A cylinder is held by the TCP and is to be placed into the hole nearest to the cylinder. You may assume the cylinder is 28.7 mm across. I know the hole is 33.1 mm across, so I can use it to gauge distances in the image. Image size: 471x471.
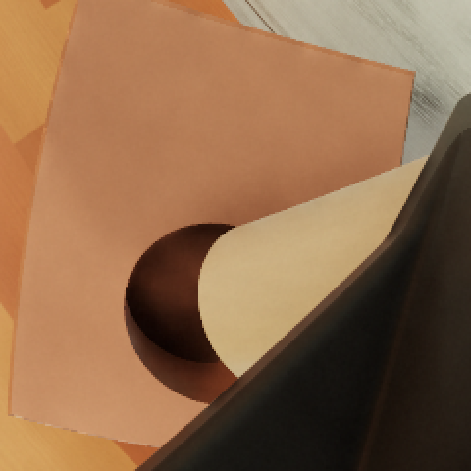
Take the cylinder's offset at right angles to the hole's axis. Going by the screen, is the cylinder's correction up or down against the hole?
The correction is down on the screen.
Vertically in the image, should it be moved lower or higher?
Lower
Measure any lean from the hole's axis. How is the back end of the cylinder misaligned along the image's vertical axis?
Tilted up
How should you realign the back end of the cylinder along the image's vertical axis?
Tilt it down
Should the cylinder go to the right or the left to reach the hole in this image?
The left
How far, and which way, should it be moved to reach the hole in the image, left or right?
7.3 mm left
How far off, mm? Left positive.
-7.3 mm
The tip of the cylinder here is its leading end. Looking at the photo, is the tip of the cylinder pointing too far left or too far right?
It's pointing too far left.
